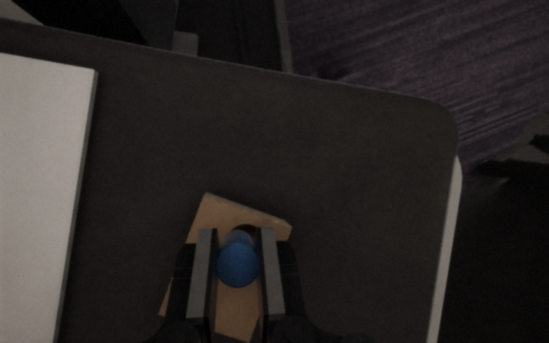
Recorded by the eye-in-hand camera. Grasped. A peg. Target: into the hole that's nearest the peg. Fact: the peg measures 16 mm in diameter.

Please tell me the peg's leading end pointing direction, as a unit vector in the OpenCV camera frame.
[-0.12, 0.07, 0.99]
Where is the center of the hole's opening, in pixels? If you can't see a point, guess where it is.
(245, 243)
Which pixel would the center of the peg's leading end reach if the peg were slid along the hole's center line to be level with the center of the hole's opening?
(237, 244)
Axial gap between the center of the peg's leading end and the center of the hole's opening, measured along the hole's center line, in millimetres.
Can't tell exactly from nearly end-on: probably 0 to 14 mm. A look from the side would settle it.
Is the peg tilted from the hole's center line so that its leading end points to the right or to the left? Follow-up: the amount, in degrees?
0°
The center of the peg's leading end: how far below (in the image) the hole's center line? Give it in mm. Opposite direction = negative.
0
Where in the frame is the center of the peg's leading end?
(237, 245)
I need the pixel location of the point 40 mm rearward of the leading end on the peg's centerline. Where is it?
(237, 260)
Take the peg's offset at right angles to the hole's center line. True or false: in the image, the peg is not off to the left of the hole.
False
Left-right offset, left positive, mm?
4 mm
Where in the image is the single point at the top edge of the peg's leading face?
(237, 229)
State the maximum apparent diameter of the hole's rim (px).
40 px
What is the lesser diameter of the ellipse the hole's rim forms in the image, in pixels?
38 px
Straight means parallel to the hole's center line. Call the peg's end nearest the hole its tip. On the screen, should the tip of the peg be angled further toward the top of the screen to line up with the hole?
Yes
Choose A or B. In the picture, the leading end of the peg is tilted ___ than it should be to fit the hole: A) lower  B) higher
A
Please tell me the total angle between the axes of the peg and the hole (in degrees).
5°
